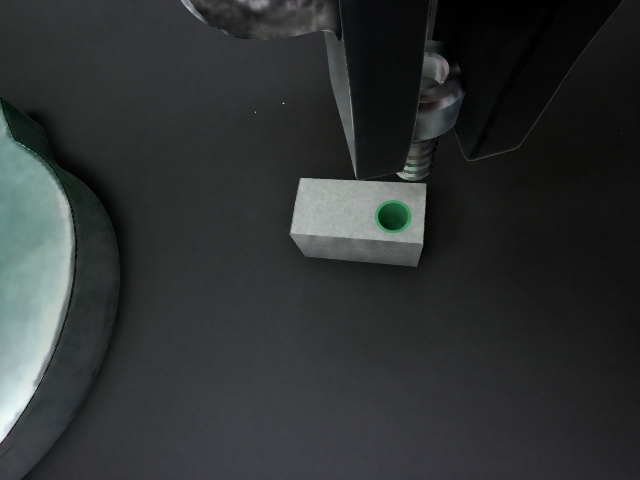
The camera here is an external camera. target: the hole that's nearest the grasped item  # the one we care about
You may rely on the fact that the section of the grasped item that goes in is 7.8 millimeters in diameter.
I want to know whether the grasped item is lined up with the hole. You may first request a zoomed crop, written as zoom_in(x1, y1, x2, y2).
zoom_in(260, 60, 530, 330)
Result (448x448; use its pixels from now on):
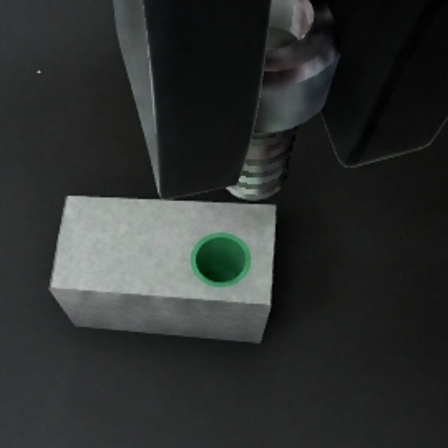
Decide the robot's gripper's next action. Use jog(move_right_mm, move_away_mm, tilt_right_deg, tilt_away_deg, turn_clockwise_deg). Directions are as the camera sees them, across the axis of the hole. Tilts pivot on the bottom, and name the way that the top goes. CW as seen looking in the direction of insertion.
jog(-3.6, 1.6, 0, 0, 0)
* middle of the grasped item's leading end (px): (253, 171)
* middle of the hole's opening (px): (220, 259)
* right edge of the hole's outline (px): (245, 261)
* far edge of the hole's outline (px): (222, 237)
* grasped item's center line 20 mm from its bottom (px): (267, 53)
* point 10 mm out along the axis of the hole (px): (221, 234)
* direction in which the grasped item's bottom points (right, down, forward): [0.18, 0.34, 0.92]
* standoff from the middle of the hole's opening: 31 mm
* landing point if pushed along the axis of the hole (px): (241, 269)
